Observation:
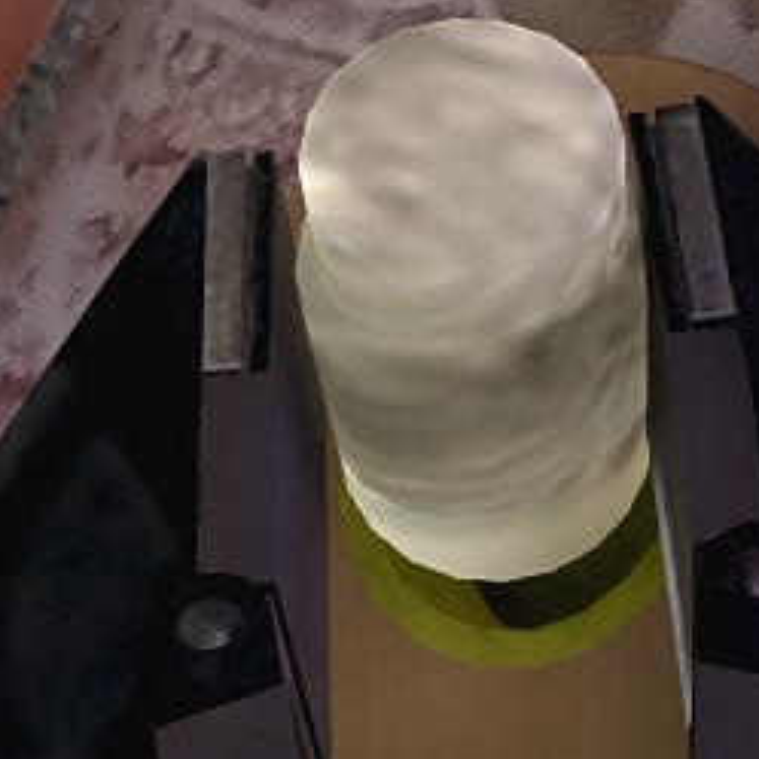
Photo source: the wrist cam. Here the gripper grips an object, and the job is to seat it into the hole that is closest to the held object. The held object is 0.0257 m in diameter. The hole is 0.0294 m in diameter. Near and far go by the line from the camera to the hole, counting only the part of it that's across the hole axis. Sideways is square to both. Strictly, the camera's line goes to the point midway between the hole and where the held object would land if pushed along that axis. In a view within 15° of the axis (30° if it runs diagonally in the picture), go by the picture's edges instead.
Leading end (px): (496, 447)
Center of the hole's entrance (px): (518, 459)
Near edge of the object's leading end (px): (621, 528)
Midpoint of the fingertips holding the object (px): (468, 277)
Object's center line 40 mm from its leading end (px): (463, 170)
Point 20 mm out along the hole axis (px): (409, 401)
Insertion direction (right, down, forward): [0.46, 0.27, 0.85]
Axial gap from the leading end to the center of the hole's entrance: 5 mm
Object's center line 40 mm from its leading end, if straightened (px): (240, 311)
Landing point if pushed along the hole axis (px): (522, 461)

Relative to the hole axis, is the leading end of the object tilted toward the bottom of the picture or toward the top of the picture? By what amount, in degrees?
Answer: Down, 23 deg

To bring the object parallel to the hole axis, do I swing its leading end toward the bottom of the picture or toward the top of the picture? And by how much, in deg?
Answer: Up, 23 deg

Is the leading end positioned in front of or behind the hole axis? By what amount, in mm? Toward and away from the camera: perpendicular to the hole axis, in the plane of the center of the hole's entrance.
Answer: 0 mm

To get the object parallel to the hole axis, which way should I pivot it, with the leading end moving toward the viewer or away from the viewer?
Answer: Toward

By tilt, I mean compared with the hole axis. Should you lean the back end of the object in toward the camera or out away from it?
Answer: away
